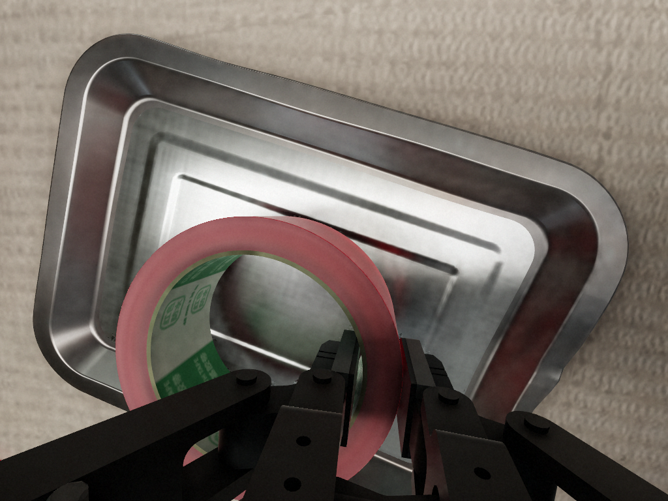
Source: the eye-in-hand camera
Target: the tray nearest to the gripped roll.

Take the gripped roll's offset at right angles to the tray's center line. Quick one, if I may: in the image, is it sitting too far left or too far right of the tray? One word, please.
right
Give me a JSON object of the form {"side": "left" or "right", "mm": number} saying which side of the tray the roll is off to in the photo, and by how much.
{"side": "right", "mm": 3.4}
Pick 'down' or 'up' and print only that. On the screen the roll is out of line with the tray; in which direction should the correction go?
up
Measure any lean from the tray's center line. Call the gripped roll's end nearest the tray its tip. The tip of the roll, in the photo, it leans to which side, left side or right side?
left
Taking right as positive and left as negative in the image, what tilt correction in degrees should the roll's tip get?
1.7°
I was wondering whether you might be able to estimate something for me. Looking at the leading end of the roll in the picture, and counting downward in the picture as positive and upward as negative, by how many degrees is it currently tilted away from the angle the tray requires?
+4.3°
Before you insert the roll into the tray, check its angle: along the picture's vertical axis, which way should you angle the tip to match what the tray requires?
Up
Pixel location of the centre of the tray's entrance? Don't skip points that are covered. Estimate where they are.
(280, 297)
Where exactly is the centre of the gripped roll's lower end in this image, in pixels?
(284, 324)
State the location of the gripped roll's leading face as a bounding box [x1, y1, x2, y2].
[183, 216, 394, 426]
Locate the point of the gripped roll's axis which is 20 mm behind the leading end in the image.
(271, 340)
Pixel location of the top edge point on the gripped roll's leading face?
(284, 215)
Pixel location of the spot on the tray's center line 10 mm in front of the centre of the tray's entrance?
(273, 304)
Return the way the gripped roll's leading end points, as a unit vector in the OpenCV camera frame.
[0.12, -0.10, 0.99]
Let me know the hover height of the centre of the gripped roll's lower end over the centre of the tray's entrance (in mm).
4.5
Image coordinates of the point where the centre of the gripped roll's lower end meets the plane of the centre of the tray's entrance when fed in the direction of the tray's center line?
(287, 320)
